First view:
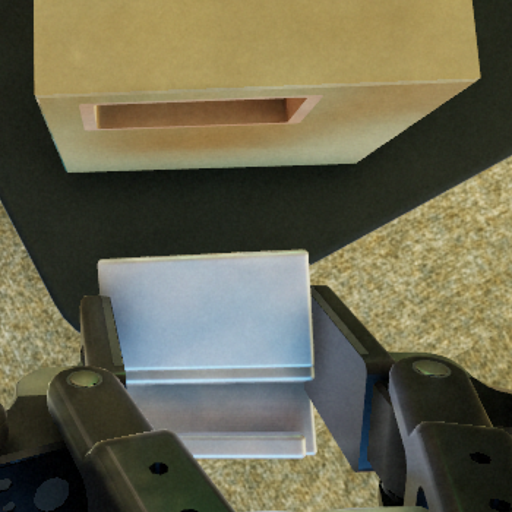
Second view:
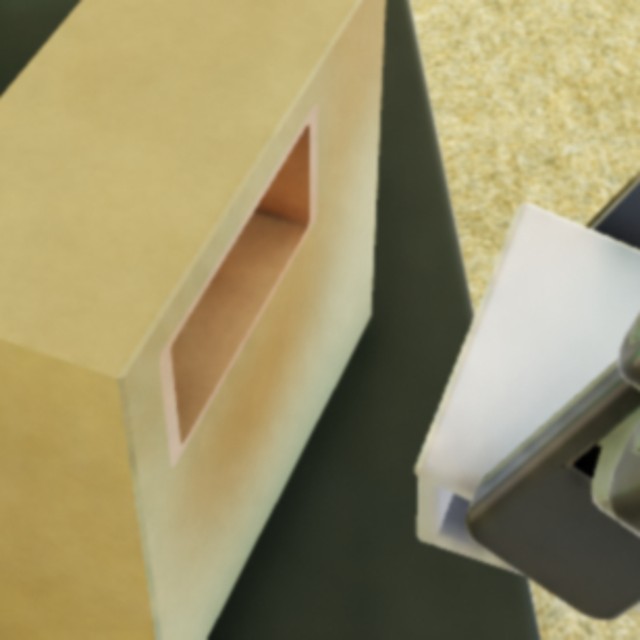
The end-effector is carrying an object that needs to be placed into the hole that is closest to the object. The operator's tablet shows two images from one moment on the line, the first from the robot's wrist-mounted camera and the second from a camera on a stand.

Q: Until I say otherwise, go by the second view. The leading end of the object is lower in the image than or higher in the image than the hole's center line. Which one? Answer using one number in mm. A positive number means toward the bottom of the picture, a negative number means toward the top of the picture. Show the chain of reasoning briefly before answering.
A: Leading end at [466, 365], hole at [247, 279]
Gap along the axis ≈ 31.0 mm
Pushed straight in, it lands at [248, 297]
Its miss has a component of 16.8 px toward the bottom of the picture
Scale that way ≈ 7.39 px/mm
Offset = 16.8 / 7.39 = 2.3 mm
Final answer: 2.3
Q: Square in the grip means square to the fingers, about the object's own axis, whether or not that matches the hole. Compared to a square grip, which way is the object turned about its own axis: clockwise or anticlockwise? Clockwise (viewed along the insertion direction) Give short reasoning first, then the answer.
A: Across its leading end, its midline runs from [412, 505] to [514, 241]
Square in the fingers, that would run from [413, 484] to [511, 263]
So it's rolled about 12° anticlockwise
Final answer: anticlockwise
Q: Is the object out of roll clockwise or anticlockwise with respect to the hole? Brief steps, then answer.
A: Across its leading end, its midline runs from [412, 505] to [514, 241]
Matched to the hole, that would run from [412, 493] to [513, 254]
So it's rolled about 7° anticlockwise
Final answer: anticlockwise
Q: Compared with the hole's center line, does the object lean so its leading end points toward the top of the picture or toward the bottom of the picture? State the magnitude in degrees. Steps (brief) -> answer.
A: Leading end at [466, 365]
10 mm back along its center line: [541, 387]
If it were straight, that would be at [540, 388]
The difference has a component of 1.1 px toward the top of the picture
At about 7.79 px/mm, that's 1.1 / 7.79 = 0.1 mm
Its tail end leans asin(0.1 / 10) = 1° that way, so its leading end points toward the bottom of the picture
Final answer: 1 degree down
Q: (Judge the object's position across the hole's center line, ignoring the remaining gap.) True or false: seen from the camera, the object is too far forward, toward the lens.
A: False
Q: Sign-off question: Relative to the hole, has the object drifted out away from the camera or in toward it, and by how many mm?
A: Out away from the camera, 3.2 mm
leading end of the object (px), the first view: [201, 257]
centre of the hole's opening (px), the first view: [195, 114]
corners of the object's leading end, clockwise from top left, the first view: [96, 258], [308, 248], [299, 256], [110, 264]
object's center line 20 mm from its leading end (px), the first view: [207, 351]
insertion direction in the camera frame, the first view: [-0.02, -0.99, 0.17]
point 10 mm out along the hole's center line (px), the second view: [316, 300]
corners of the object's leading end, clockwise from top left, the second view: [519, 196], [510, 282], [411, 540], [412, 466]
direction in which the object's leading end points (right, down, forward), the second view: [-0.92, -0.27, 0.28]
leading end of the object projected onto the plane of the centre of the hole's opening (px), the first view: [194, 118]
